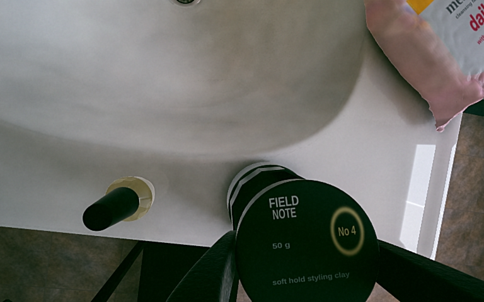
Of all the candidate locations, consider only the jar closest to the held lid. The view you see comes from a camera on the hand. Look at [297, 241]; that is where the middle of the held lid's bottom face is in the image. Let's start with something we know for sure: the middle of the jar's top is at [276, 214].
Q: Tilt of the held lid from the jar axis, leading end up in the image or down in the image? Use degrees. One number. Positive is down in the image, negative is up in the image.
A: 9
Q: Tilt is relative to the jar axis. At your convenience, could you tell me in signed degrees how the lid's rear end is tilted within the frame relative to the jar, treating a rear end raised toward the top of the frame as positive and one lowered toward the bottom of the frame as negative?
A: +9°
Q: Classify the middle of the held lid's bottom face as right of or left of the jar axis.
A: Right
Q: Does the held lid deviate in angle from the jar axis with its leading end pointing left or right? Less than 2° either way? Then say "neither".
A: Right
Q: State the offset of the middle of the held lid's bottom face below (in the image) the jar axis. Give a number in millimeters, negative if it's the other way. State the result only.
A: 6.2
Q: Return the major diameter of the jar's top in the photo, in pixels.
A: 91
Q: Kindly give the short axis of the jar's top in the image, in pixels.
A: 85
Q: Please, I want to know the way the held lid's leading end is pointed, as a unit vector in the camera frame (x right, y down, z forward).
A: [0.00, 0.11, 0.99]
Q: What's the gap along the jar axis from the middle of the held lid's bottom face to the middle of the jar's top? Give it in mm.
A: 29.7 mm
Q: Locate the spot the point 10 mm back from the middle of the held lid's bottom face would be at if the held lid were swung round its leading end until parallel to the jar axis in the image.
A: [304, 249]
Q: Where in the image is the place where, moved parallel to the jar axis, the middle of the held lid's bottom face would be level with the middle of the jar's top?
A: [282, 222]
